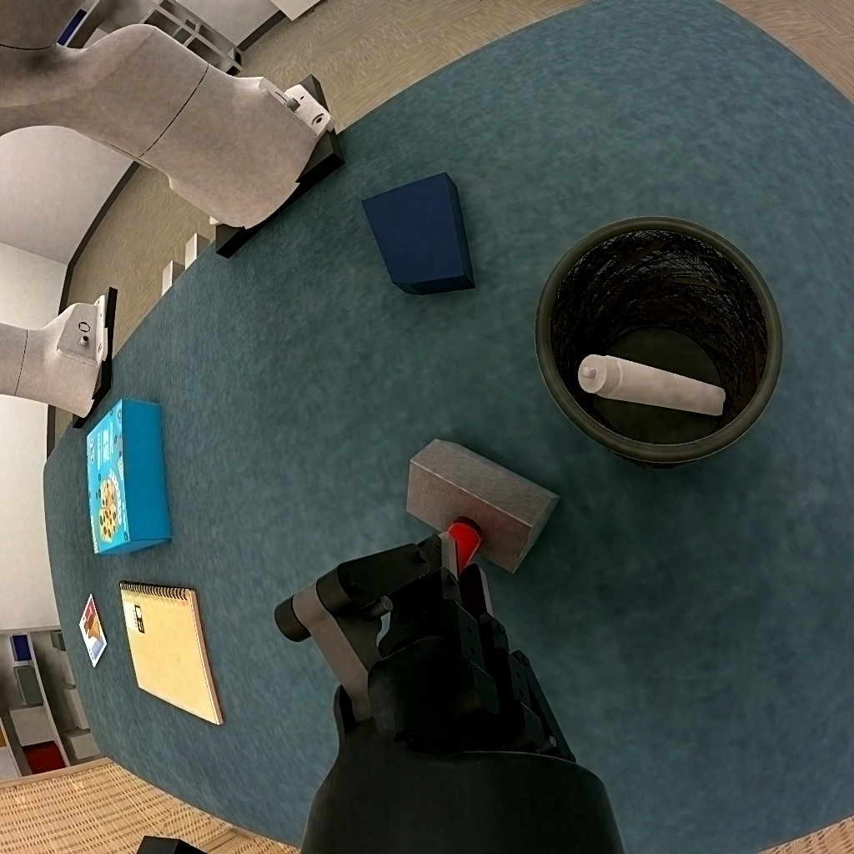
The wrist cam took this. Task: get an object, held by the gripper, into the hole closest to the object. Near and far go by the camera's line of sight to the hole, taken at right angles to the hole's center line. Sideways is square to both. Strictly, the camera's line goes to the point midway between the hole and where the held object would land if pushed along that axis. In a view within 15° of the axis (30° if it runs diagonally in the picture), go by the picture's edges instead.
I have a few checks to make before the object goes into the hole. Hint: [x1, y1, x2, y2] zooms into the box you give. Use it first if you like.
[410, 470, 510, 570]
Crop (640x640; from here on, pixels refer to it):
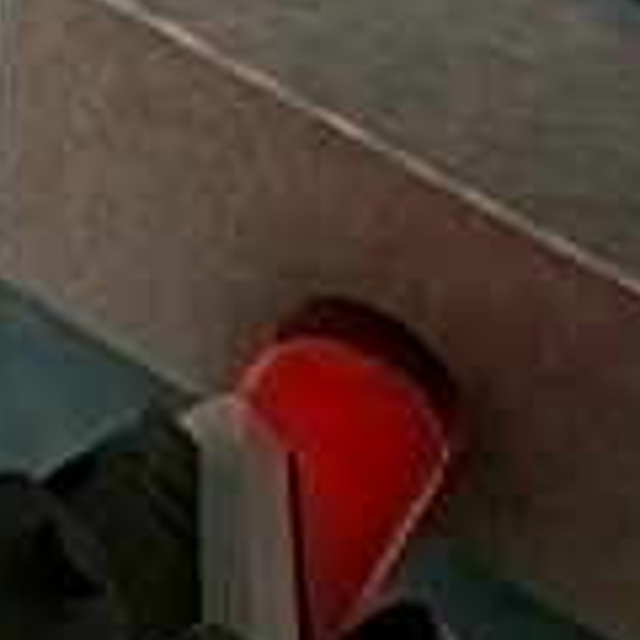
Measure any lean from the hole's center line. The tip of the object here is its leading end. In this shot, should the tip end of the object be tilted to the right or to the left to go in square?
It should be tilted to the right.
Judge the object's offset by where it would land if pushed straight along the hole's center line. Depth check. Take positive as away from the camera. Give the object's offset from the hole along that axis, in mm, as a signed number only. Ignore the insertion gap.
+1.7
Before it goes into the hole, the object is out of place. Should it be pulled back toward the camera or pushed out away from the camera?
Pulled back
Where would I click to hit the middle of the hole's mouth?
[369, 385]
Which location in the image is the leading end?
[353, 413]
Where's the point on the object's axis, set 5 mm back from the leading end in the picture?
[325, 455]
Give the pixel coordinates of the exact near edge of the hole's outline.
[414, 331]
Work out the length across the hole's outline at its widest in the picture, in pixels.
223 px
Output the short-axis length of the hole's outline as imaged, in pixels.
134 px
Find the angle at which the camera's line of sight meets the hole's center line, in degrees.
53.1 degrees
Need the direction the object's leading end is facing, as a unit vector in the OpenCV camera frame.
[0.49, -0.50, 0.71]
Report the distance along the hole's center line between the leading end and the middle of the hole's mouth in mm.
2.0 mm
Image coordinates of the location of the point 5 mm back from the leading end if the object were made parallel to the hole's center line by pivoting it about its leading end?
[320, 451]
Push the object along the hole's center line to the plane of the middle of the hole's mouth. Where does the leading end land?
[365, 398]
